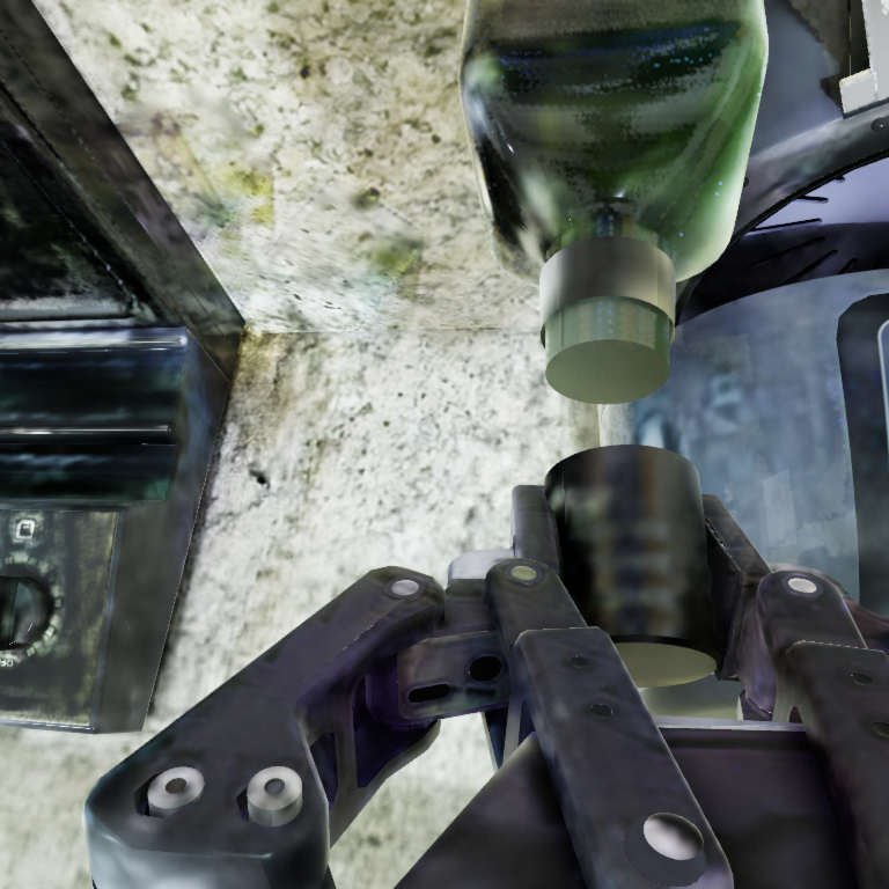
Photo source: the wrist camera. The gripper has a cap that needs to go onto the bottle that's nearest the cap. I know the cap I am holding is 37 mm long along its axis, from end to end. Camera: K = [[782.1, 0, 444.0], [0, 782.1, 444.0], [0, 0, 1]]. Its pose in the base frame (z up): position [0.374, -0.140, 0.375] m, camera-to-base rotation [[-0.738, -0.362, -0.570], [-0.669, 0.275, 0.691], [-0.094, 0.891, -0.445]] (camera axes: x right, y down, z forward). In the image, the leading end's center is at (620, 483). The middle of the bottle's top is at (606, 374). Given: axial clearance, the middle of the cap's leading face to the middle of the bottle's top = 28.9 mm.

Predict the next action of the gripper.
Tilt the cap's back end 3° left and 4° to the far side, pivoting on its leading end. Move the cap 2.8 mm left and 4.2 mm to the far side. Then slide it straight on.
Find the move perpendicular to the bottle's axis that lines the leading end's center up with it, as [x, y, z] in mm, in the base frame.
[-1.7, 4.8, 0.0]
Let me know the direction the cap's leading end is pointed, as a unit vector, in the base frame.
[-0.03, 0.08, -1.00]
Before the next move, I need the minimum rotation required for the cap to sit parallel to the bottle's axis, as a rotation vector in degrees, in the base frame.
[-5, -2, 0]
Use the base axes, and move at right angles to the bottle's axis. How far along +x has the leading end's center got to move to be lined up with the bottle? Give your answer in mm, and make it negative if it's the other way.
-1.7
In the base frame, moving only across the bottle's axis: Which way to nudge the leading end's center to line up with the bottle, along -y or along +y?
+y
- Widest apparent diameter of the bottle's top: 125 px
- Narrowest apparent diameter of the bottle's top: 66 px
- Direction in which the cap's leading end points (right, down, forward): [0.06, -0.85, 0.52]
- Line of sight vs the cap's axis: 62°
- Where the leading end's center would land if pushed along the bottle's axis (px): (619, 363)
